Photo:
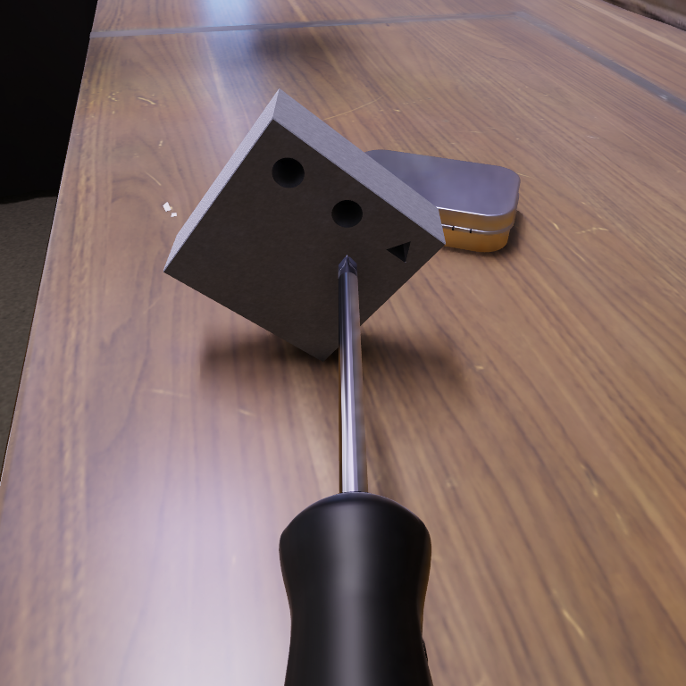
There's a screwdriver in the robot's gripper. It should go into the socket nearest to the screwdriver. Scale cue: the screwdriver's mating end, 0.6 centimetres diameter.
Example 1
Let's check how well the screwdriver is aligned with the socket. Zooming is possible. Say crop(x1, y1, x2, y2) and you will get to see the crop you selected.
crop(260, 180, 410, 330)
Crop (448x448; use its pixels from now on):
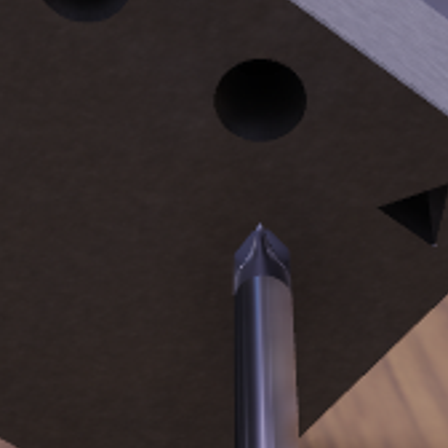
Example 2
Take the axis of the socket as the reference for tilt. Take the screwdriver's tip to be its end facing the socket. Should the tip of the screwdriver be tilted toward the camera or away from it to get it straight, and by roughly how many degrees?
Toward the camera, 3°
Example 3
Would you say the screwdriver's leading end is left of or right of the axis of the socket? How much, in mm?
Right, 0.1 mm
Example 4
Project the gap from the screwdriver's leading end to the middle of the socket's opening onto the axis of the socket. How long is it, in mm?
23.9 mm
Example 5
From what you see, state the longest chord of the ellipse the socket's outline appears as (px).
93 px
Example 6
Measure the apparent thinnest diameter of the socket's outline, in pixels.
82 px
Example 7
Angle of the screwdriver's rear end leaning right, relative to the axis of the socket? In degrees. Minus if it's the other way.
1
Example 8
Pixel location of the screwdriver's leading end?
(261, 231)
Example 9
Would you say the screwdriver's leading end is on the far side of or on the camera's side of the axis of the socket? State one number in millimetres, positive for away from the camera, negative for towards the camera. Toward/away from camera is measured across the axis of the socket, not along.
2.3
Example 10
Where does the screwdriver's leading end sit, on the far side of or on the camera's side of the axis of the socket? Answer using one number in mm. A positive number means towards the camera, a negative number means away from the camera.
-2.3
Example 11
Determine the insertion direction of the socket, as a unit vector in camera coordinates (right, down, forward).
[0.00, -0.66, 0.75]
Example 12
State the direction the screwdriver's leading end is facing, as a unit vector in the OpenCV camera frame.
[-0.01, -0.61, 0.79]
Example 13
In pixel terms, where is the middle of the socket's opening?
(260, 100)
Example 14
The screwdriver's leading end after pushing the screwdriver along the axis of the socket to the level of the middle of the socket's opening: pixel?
(260, 117)
